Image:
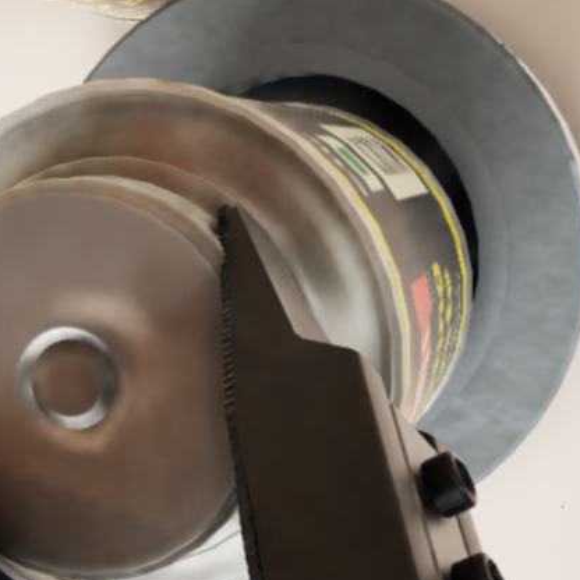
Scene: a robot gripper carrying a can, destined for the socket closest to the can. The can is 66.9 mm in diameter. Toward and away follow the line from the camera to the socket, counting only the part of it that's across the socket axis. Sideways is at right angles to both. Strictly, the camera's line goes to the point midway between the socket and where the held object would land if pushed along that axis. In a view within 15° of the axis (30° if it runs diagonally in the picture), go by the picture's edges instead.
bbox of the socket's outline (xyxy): [121, 71, 478, 437]
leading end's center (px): [286, 287]
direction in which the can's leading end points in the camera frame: [0.29, -0.11, 0.95]
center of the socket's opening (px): [291, 257]
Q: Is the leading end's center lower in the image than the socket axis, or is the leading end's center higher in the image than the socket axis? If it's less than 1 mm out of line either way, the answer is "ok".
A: lower
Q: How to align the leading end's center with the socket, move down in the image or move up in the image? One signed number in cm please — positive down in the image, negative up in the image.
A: -0.5
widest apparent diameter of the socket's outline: 369 px
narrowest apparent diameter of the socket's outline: 354 px
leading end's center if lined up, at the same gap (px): [283, 260]
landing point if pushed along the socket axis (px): [294, 284]
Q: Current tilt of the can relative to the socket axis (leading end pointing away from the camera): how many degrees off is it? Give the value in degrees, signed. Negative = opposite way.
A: 0.9
